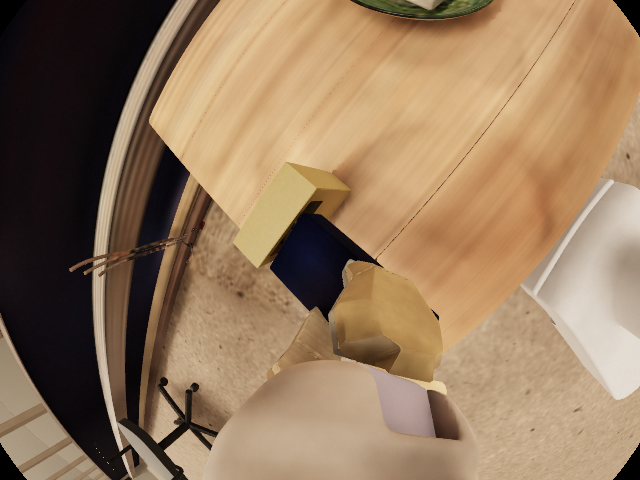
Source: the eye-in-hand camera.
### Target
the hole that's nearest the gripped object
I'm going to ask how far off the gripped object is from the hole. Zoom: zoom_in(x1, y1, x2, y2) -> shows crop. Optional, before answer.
zoom_in(240, 190, 360, 310)
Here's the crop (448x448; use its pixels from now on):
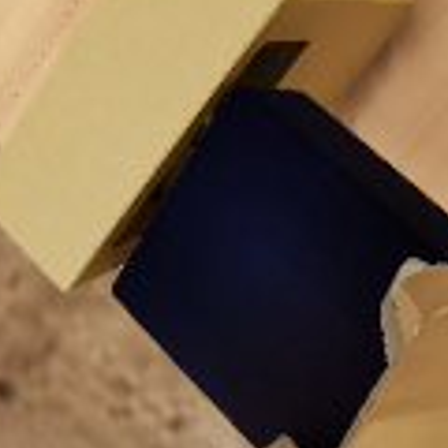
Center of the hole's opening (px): x=211, y=143
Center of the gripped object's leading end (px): x=201, y=188
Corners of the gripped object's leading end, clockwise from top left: x=230, y=79, x=299, y=85, x=177, y=276, x=104, y=290
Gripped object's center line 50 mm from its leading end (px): x=361, y=341
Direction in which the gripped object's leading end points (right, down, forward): [-0.69, -0.62, 0.37]
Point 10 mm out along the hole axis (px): x=243, y=173
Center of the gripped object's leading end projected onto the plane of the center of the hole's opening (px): x=184, y=172

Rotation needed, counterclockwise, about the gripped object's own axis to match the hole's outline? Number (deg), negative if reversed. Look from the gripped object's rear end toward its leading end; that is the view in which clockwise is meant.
-1

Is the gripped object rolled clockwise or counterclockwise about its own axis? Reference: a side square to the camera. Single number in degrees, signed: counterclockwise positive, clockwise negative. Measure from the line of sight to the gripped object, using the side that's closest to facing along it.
26

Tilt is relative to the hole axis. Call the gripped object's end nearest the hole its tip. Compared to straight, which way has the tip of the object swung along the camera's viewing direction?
Away from the camera
